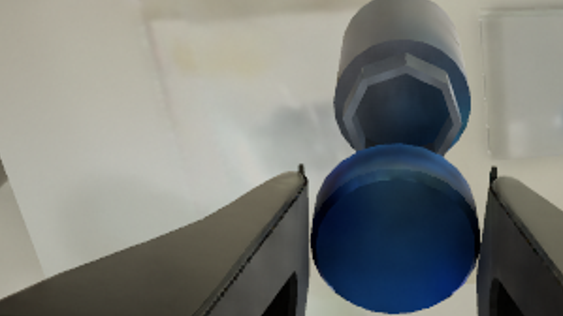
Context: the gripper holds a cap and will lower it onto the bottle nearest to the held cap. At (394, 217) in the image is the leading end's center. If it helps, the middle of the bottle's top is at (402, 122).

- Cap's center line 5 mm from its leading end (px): (395, 233)
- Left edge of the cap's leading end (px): (313, 218)
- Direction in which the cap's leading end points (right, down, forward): [0.00, -0.51, 0.86]
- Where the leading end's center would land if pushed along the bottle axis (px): (394, 162)
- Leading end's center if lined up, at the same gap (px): (404, 173)

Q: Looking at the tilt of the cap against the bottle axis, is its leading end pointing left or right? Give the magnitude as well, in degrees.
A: 0°

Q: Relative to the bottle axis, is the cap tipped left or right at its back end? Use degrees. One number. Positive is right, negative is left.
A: 0

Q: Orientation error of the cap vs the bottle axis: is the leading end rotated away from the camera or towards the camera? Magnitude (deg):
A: Towards, 1°

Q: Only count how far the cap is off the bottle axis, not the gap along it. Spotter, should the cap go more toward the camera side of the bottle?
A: Yes

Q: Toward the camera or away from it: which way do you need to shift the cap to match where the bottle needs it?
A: Toward
